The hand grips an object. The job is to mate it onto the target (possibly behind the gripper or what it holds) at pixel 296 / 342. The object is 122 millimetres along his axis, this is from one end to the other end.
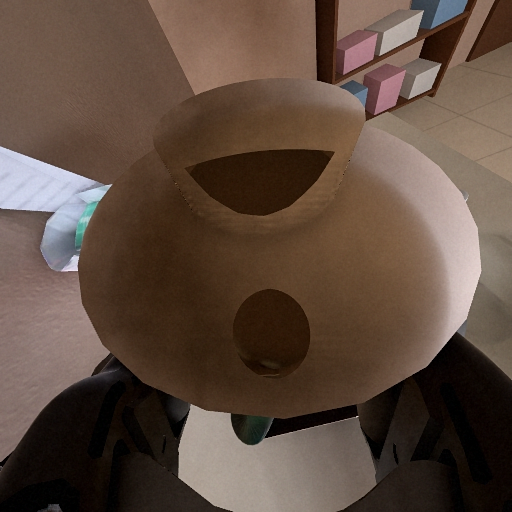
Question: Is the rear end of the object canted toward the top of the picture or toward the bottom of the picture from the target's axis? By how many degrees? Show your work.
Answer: Leading end at (269, 315)
50 mm back along its center line: (268, 295)
If it were straight, that would be at (243, 299)
The difference has a component of 2.4 px toward the top of the picture
At about 2.01 px/mm, that's 2.4 / 2.01 = 1.2 mm
Its rear end leans asin(1.2 / 50) = 1° that way, so its leading end points toward the bottom of the picture
Answer: up, 1 degree
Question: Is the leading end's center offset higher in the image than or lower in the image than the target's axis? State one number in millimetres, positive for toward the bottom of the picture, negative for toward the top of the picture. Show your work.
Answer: Leading end at (269, 315), target at (296, 342)
Gap along the axis ≈ 78.6 mm
Pushed straight on, it lands at (287, 327)
Its miss has a component of 15.7 px toward the top of the picture
Scale that way ≈ 1.0 px/mm
Offset = 15.7 / 1.0 = 15.7 mm
Answer: -15.7
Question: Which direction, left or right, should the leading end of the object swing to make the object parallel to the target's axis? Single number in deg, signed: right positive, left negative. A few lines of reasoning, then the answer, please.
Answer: Leading end at (269, 315)
50 mm back along its center line: (268, 295)
If it were straight, that would be at (243, 299)
The difference has a component of 23.6 px right
At about 1.92 px/mm, that's 23.6 / 1.92 = 12.3 mm
Its rear end leans asin(12.3 / 50) = 14° that way, so its leading end points left
Answer: 14
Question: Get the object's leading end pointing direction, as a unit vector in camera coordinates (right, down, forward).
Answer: [0.09, 0.51, 0.86]
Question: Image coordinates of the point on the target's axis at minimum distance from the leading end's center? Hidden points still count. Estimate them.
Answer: (282, 339)
